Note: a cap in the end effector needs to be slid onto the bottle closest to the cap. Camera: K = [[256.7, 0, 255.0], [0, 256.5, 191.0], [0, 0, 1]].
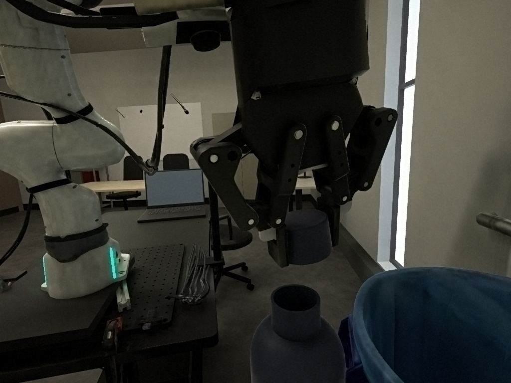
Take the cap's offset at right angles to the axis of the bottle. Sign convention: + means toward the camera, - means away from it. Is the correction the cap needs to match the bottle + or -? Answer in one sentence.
The correction is +.
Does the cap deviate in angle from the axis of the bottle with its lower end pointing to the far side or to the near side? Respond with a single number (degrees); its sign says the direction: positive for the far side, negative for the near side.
+5
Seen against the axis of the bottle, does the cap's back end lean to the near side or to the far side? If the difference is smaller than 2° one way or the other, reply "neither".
Near side
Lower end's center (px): (305, 251)
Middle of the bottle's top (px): (295, 297)
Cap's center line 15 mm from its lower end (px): (302, 234)
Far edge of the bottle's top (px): (295, 284)
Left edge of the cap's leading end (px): (279, 254)
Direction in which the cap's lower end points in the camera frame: [0.21, 0.95, 0.23]
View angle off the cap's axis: 62°
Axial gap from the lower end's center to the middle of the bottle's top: 27 mm
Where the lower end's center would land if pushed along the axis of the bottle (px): (305, 283)
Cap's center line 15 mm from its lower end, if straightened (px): (305, 233)
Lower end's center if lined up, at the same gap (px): (294, 262)
